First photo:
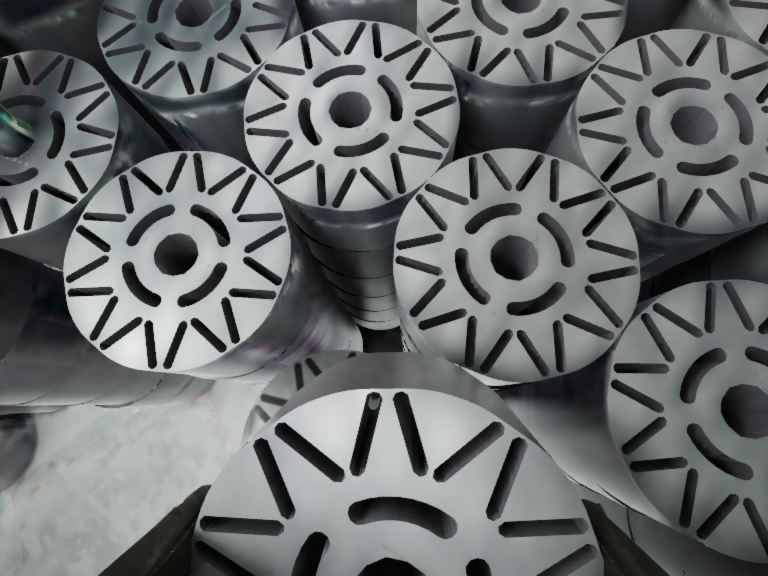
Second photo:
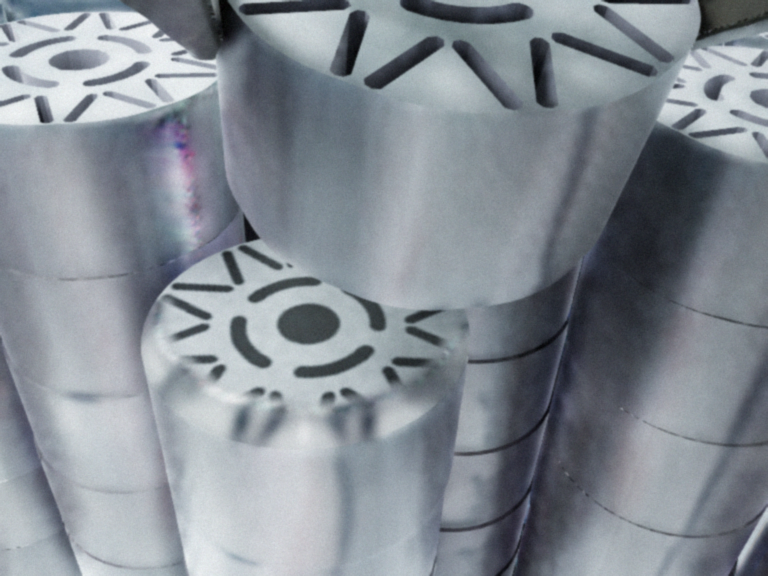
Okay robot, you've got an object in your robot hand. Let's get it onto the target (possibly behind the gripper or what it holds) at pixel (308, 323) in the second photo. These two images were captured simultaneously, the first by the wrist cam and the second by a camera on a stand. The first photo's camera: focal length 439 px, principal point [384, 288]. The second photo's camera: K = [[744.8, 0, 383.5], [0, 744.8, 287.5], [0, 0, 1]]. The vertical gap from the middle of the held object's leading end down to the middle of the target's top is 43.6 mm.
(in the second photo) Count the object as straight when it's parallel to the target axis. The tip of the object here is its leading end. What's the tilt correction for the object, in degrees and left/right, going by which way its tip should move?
3° right

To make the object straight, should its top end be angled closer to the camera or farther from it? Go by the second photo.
It should be angled farther from the camera.

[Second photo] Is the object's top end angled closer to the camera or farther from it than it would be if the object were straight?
It's angled closer to the camera.

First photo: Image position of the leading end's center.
[395, 490]

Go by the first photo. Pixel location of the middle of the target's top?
[339, 450]

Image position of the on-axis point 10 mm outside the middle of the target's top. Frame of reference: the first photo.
[334, 454]

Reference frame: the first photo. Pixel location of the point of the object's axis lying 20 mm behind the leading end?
[394, 532]

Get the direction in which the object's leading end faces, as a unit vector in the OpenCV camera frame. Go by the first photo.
[0.05, -0.01, 1.00]

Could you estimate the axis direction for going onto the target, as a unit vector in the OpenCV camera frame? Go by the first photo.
[0.06, 0.24, 0.97]

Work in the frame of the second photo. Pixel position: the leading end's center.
[420, 156]

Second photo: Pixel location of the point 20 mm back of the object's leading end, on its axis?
[436, 70]

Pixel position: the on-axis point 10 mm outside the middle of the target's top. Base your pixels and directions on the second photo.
[307, 289]

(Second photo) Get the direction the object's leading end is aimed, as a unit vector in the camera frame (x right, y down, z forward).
[-0.10, 0.61, 0.78]

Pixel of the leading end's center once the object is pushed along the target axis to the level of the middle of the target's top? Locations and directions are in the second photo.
[407, 325]

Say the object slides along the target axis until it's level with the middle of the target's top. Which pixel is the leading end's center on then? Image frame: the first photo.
[399, 465]
